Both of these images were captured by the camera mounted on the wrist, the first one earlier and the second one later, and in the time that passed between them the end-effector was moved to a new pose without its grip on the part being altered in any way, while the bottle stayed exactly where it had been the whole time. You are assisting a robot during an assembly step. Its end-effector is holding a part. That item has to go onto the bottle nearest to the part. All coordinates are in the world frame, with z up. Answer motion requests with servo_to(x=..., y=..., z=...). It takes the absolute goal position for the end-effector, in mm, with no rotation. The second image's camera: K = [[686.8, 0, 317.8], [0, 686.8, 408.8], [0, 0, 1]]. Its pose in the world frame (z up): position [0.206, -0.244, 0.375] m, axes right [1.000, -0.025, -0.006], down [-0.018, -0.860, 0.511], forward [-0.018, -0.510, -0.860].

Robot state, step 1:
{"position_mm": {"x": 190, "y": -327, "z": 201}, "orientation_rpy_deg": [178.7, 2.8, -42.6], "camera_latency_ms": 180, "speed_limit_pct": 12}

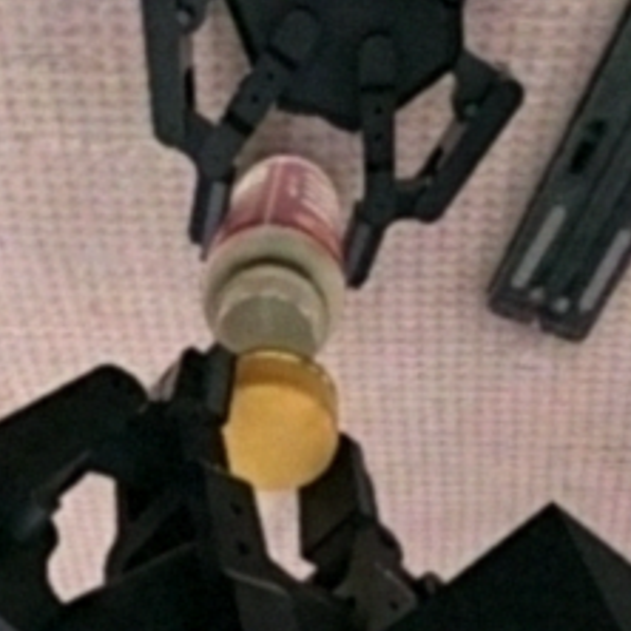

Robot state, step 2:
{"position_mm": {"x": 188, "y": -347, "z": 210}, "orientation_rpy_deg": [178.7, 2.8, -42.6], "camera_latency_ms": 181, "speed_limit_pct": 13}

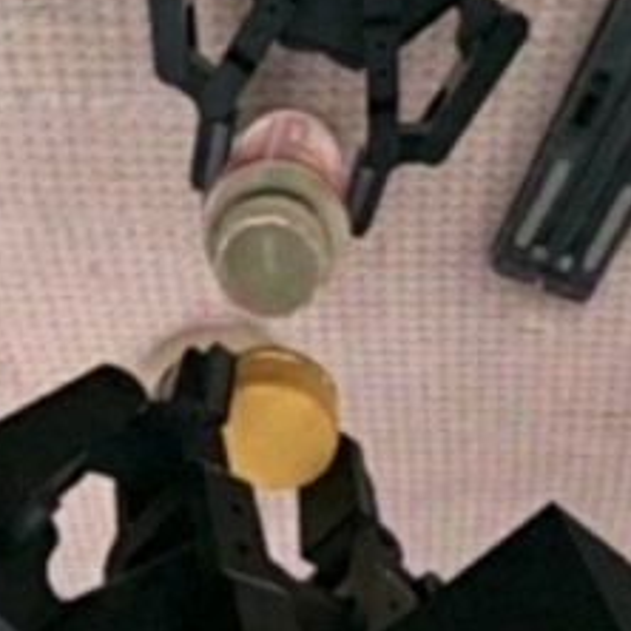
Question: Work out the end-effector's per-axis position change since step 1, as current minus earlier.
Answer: {"x": -2, "y": -20, "z": 9}

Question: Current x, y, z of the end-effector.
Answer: {"x": 188, "y": -347, "z": 210}

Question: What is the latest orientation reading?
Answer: [178.7, 2.8, -42.6]

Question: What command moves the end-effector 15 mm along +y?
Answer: servo_to(x=188, y=-332, z=210)
